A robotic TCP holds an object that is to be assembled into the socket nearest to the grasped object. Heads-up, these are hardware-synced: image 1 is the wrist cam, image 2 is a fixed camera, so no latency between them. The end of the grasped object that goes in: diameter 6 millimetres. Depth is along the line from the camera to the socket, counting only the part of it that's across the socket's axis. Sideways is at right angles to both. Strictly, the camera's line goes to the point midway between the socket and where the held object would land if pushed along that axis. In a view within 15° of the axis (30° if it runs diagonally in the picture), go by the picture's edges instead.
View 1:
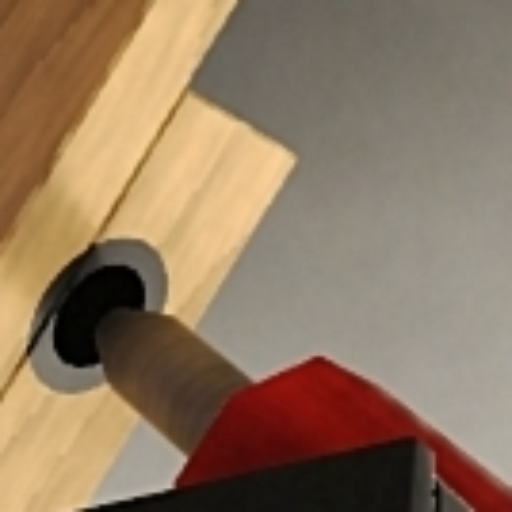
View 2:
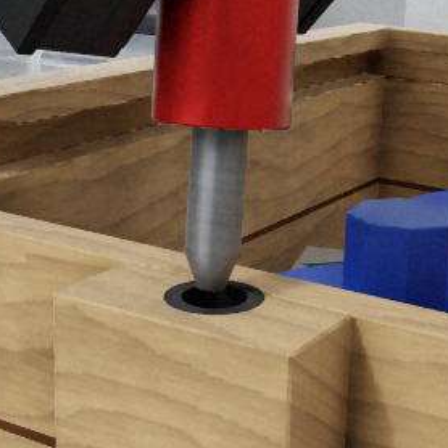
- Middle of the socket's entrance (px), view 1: (99, 316)
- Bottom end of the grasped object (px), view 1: (113, 327)
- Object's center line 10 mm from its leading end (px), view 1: (202, 403)
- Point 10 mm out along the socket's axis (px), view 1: (206, 390)
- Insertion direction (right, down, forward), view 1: [-0.73, -0.46, 0.50]
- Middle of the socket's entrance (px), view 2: (214, 296)
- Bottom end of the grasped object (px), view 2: (210, 289)
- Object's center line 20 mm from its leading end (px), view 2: (221, 106)
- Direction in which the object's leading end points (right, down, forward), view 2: [-0.07, 0.99, 0.09]
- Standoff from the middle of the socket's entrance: 0.9 mm
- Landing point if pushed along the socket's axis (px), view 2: (210, 297)
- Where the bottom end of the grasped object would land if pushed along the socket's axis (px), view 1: (104, 320)
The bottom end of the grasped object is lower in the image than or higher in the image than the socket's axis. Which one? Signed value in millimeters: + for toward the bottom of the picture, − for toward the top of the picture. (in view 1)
0.1
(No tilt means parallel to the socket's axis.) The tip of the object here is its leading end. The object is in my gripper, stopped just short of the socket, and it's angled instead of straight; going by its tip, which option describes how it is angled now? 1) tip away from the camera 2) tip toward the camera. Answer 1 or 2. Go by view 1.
1
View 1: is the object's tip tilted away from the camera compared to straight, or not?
yes
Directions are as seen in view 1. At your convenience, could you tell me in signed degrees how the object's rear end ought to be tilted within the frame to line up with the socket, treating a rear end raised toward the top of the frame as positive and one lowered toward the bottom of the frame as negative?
+4°
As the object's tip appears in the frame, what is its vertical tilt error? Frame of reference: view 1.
Tip tilted up
